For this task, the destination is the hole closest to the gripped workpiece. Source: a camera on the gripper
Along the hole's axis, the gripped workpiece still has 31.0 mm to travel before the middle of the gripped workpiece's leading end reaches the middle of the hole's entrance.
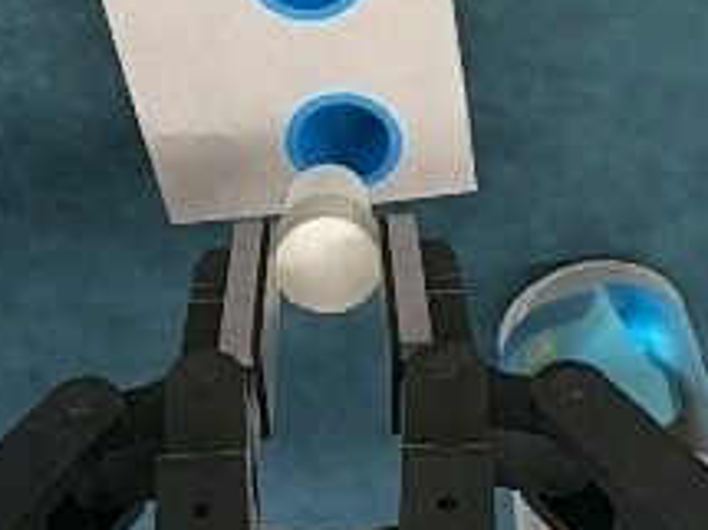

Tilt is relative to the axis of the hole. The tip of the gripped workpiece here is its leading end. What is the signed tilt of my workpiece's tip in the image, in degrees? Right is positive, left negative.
-2°

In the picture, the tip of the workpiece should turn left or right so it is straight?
right

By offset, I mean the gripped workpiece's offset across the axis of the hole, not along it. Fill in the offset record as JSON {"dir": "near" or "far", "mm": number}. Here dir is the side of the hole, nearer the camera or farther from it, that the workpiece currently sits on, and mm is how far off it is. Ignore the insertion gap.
{"dir": "near", "mm": 6.5}

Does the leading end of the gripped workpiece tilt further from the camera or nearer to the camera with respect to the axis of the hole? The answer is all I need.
Further
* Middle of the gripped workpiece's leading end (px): (327, 198)
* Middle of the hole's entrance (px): (343, 143)
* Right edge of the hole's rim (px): (390, 147)
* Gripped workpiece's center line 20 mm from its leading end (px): (327, 242)
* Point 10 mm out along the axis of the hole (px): (341, 167)
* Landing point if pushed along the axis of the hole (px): (335, 119)
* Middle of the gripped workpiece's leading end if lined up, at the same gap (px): (337, 222)
